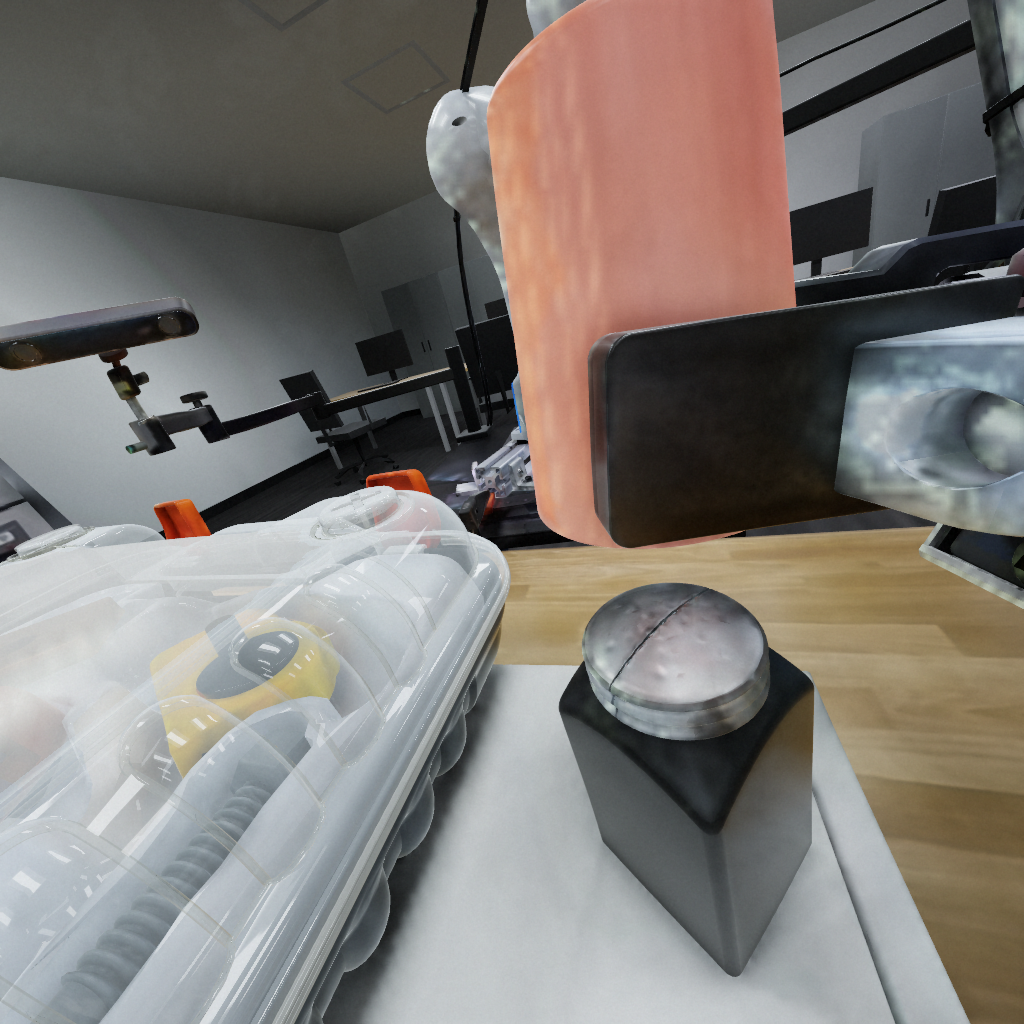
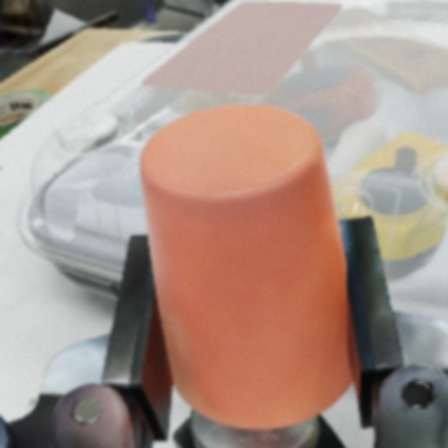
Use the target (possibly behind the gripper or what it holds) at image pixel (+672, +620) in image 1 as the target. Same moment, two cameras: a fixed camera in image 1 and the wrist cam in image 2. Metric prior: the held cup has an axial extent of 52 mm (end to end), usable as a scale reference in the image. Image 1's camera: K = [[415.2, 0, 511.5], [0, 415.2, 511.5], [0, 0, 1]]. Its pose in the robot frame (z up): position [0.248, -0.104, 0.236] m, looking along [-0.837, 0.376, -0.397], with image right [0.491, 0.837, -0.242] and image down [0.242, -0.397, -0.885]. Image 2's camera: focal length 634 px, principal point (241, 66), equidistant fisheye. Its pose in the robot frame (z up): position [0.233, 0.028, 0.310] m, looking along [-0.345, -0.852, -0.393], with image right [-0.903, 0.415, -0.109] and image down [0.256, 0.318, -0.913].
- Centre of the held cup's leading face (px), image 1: (658, 484)
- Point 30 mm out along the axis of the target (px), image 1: (654, 461)
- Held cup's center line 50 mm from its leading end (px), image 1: (615, 88)
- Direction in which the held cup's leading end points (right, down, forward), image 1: [0.25, 0.87, 0.42]
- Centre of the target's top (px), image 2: (251, 411)
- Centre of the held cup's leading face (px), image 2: (263, 353)
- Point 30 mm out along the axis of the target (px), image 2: (236, 329)
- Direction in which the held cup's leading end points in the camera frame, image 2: [0.13, 0.91, 0.39]
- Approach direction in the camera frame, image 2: [0.11, 0.91, 0.39]
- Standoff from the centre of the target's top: 0.0239 m
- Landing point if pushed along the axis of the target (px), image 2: (272, 416)
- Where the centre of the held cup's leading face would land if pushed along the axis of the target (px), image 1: (671, 600)
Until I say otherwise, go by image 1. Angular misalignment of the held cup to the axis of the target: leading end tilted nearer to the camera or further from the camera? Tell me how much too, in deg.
Further, 1 degree
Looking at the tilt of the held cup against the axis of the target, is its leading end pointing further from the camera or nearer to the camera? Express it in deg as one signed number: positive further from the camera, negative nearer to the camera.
1
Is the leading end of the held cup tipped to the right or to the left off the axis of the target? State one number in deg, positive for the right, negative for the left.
0
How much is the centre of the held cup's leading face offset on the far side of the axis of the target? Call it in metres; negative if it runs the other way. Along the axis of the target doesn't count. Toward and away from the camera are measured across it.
0.0054
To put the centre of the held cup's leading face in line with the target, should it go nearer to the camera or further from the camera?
Nearer
